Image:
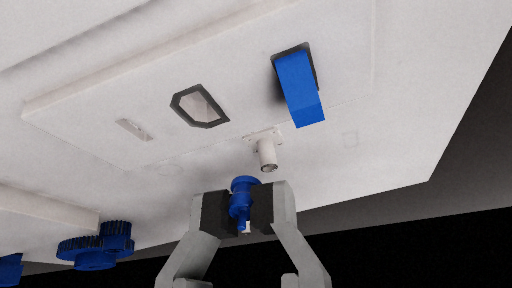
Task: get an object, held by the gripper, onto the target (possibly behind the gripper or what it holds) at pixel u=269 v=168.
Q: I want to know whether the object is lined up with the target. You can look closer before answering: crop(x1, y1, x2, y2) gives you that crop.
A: crop(200, 140, 310, 250)
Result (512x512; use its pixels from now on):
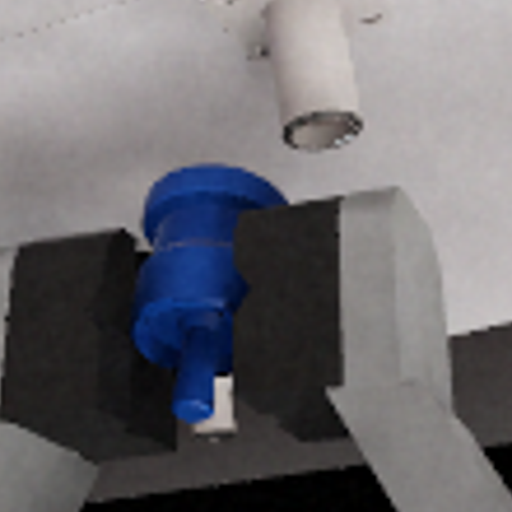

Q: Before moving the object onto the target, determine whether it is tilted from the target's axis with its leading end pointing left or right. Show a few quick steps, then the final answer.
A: Leading end at (218, 207)
20 mm back along its center line: (194, 391)
If it were straight, that would be at (244, 410)
The difference has a component of 43.5 px left
At about 11.2 px/mm, that's 43.5 / 11.2 = 3.9 mm
Its tail end leans asin(3.9 / 20) = 11° that way, so its leading end points right
Final answer: Right

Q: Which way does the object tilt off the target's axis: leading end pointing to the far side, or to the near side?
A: Far side

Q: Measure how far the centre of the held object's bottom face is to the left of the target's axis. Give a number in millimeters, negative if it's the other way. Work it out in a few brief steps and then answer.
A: Leading end at (218, 207), target at (323, 133)
Gap along the axis ≈ 6.5 mm
Pushed straight on, it lands at (211, 148)
Its miss has a component of 113.0 px left
Scale that way ≈ 9.83 px/mm
Offset = 113.0 / 9.83 = 11.5 mm
Final answer: 11.5

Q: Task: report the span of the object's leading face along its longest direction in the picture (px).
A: 147 px

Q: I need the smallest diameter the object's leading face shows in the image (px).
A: 88 px

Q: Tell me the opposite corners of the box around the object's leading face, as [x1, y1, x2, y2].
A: [145, 161, 292, 250]

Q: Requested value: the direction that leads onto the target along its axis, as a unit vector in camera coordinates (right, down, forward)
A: [-0.14, -0.85, 0.51]

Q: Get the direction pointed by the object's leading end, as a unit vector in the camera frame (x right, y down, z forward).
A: [0.08, -0.71, 0.70]

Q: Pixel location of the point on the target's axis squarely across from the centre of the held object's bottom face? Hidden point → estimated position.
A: (333, 192)

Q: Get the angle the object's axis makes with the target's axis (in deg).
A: 19°
